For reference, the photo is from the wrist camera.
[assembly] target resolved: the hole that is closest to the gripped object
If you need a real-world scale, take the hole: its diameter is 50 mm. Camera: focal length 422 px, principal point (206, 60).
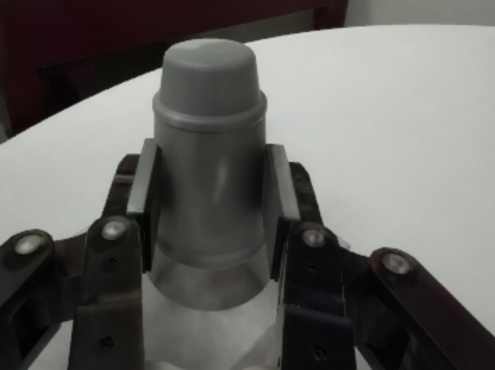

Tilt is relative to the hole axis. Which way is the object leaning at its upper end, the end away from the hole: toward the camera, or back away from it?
Back away from it
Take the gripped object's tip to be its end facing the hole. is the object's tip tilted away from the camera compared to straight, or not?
no
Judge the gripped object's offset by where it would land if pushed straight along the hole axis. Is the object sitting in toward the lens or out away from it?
out
